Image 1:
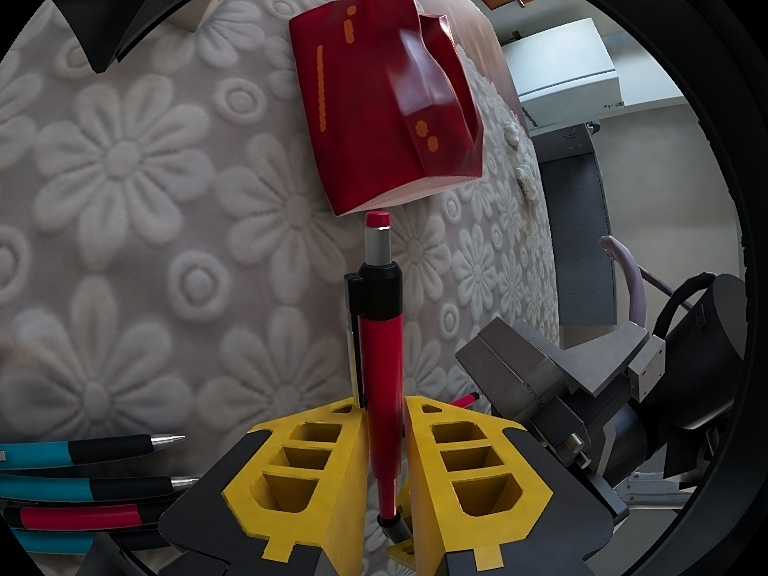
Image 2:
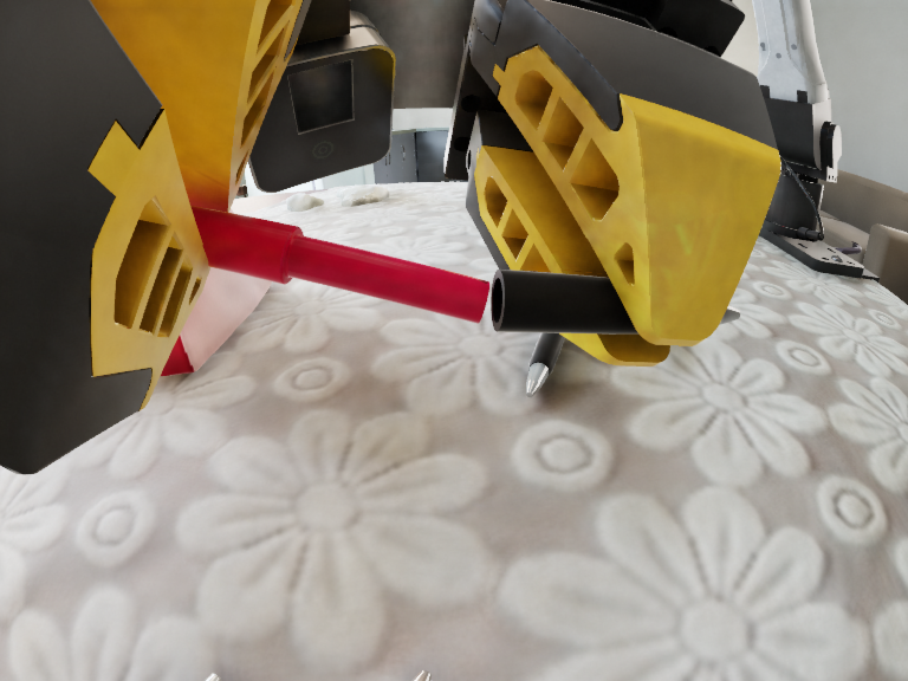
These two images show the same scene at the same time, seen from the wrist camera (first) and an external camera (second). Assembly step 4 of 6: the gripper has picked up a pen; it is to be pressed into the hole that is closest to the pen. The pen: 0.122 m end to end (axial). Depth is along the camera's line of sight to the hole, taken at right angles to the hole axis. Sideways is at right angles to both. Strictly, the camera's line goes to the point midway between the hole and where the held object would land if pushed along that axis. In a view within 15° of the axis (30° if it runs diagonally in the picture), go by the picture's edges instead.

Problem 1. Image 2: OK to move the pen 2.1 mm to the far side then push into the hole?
Not yet. That move goes the wrong way. Tilt the pen's back end 13° toward the bottom of the picture and 4° to the near side, pivoting on its leading end. Shift the pen 2.1 mm to the near side. Then guide it straight in.
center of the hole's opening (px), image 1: x=388, y=517
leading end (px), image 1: x=387, y=512
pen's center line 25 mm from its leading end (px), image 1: x=386, y=484
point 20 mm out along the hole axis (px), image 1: x=376, y=498
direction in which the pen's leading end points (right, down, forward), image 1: [0.03, 0.93, 0.36]
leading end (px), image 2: x=483, y=302
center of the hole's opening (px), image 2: x=497, y=300
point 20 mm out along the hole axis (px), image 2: x=378, y=297
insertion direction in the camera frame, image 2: [0.99, 0.02, 0.13]
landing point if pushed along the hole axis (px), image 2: x=494, y=303
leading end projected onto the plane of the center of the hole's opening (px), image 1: x=388, y=513
